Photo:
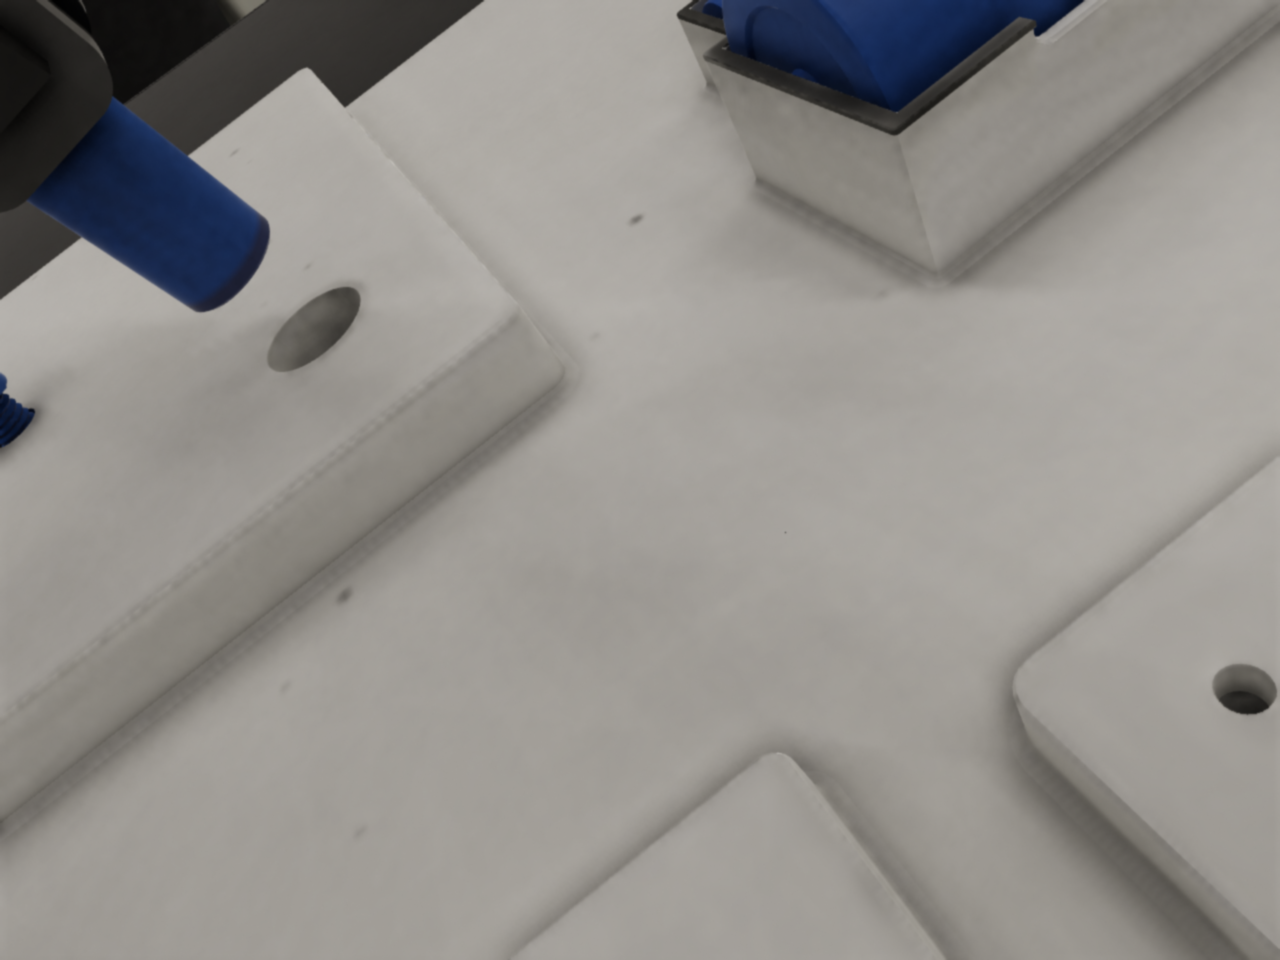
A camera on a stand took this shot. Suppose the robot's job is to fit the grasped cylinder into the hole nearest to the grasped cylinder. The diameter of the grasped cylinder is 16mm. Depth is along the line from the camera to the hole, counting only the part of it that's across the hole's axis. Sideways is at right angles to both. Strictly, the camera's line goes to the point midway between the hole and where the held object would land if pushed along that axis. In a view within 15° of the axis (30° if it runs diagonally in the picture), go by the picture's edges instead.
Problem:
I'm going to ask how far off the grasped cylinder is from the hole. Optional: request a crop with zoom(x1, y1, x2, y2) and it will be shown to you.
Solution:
zoom(20, 100, 460, 540)
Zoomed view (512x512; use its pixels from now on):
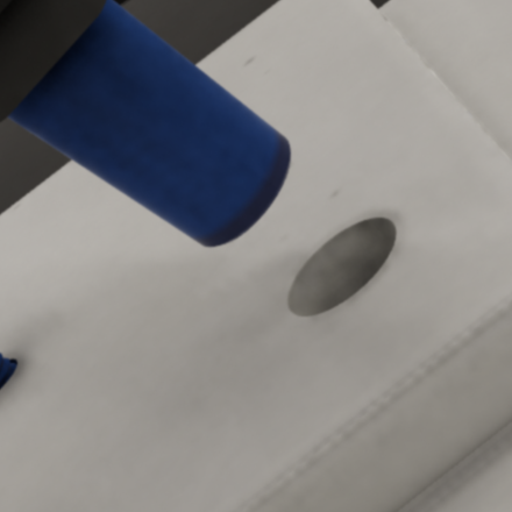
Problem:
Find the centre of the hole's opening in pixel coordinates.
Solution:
[340, 265]
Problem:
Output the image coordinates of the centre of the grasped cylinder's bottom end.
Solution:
[246, 192]
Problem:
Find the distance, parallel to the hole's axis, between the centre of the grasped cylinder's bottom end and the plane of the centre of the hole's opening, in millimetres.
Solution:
14.1 mm
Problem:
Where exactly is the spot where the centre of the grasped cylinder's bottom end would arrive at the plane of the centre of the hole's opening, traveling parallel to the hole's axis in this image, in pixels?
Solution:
[328, 274]
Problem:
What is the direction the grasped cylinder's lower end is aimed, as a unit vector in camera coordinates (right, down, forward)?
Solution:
[0.50, 0.43, 0.75]
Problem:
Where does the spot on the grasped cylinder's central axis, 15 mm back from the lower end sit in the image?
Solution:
[129, 107]
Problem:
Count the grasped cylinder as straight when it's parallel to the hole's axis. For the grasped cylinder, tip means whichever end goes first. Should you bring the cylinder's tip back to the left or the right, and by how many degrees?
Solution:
The left, 9°
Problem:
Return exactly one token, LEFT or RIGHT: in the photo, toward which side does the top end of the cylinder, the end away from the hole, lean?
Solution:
LEFT
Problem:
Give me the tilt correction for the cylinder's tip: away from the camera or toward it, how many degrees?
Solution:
Toward the camera, 4°
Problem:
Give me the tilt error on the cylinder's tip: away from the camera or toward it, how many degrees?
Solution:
Away from the camera, 4°
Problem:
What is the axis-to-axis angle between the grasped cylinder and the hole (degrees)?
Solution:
10
